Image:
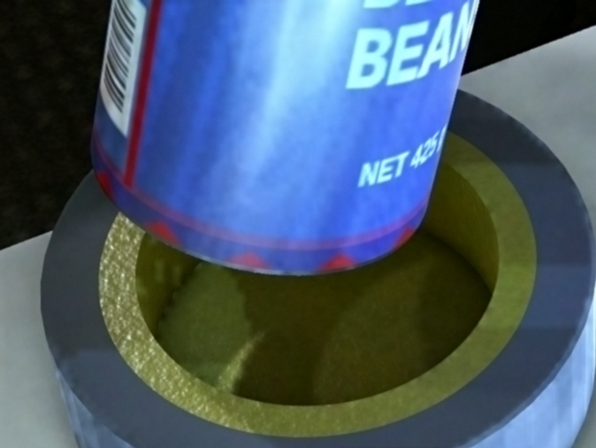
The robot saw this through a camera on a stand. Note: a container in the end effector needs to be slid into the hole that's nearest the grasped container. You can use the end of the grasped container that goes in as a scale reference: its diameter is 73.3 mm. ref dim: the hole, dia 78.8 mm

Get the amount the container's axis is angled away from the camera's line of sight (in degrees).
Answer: 56

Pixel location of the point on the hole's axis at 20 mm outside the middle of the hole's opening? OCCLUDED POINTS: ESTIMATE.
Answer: (308,197)

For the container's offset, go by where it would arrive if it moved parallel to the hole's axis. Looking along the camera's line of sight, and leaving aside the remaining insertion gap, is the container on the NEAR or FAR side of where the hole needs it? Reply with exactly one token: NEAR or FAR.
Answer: FAR

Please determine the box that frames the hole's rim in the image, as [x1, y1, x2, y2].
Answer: [135, 129, 499, 405]

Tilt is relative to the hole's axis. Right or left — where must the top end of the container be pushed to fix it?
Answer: It must be pushed to the left.

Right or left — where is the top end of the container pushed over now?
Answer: It is pushed over to the right.

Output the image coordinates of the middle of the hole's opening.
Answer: (316,260)

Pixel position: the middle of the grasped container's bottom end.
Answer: (259,173)

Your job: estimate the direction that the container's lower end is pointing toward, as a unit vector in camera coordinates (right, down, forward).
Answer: [-0.18, 0.79, 0.58]

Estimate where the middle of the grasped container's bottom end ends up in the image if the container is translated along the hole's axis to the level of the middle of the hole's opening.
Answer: (266,218)

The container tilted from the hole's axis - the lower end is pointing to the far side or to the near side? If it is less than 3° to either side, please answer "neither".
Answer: near side

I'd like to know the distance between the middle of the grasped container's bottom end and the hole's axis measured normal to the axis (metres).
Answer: 0.0170

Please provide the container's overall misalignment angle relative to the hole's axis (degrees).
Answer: 19
